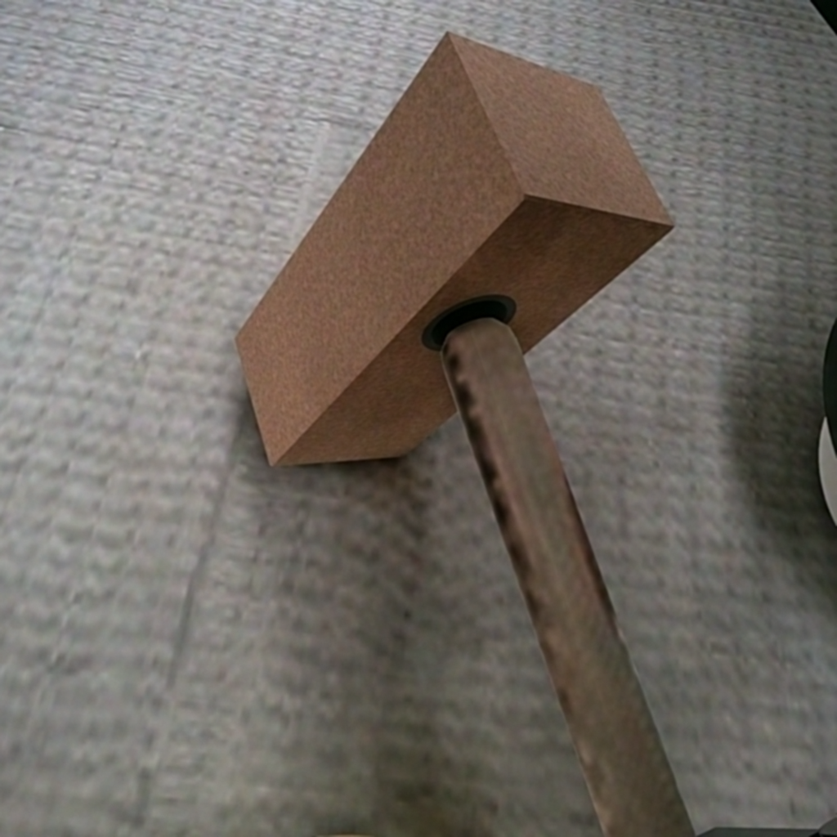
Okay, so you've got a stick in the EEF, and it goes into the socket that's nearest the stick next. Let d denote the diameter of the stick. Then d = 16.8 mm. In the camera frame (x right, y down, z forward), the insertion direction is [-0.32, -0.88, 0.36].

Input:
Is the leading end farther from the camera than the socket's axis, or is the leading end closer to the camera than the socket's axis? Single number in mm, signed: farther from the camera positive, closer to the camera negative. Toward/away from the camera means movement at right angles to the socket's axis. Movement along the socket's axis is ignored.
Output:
0

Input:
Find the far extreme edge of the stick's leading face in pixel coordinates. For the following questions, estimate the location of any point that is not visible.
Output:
[475, 338]

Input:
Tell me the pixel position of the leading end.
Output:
[471, 329]

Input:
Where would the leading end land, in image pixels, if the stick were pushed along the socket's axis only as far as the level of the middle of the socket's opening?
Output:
[469, 325]

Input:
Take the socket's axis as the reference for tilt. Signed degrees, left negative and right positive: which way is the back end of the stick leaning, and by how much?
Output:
-3°

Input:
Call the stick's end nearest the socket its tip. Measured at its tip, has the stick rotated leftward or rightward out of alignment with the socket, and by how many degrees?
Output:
Rightward, 3°

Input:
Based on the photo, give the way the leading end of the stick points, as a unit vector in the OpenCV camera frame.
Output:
[-0.30, -0.93, 0.23]

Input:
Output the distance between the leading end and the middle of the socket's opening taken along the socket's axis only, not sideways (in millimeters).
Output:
1 mm

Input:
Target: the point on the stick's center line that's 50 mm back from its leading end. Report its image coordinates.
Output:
[550, 553]

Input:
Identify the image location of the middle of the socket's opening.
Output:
[469, 324]

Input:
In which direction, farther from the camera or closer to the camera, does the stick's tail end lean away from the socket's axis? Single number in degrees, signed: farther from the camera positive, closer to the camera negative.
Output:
8

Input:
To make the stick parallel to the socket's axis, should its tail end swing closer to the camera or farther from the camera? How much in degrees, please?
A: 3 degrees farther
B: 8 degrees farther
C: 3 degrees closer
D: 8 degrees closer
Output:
D

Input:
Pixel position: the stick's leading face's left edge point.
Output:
[441, 340]

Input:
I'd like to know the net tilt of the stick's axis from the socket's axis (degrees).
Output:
8 degrees
